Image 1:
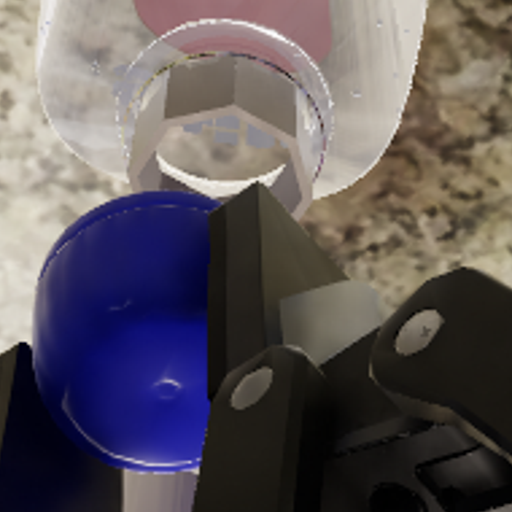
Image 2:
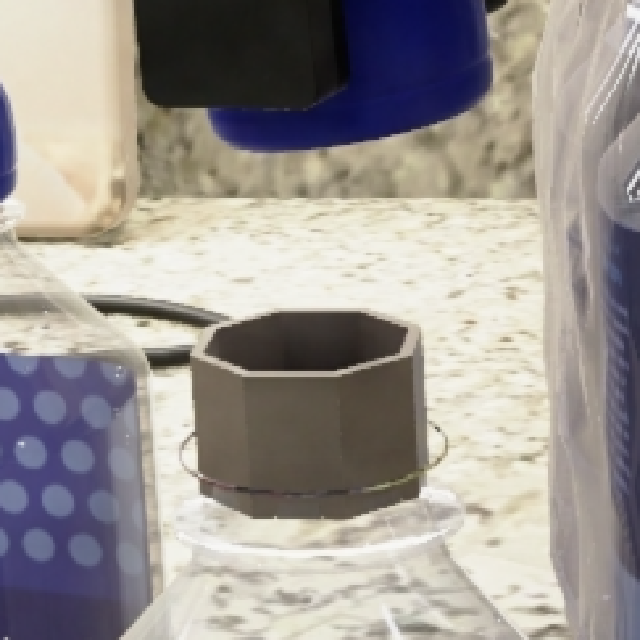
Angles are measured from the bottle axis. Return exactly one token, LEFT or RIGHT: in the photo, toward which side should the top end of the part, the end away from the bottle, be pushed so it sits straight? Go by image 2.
RIGHT

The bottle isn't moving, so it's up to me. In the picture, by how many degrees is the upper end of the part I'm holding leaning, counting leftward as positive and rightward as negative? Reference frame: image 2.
7°

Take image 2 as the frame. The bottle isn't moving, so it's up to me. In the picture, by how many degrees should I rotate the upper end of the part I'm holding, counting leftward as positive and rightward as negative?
-7°

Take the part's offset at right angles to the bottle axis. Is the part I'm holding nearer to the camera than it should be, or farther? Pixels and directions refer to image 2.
It's farther than it should be.

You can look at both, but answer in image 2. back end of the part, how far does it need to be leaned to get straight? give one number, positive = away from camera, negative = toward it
-2°

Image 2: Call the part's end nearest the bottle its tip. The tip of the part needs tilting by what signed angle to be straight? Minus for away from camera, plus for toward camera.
-2°

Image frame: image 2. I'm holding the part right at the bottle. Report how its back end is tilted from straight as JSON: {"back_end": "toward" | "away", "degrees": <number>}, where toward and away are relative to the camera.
{"back_end": "away", "degrees": 2}

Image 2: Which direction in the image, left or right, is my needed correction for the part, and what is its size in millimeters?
Left, 7 mm
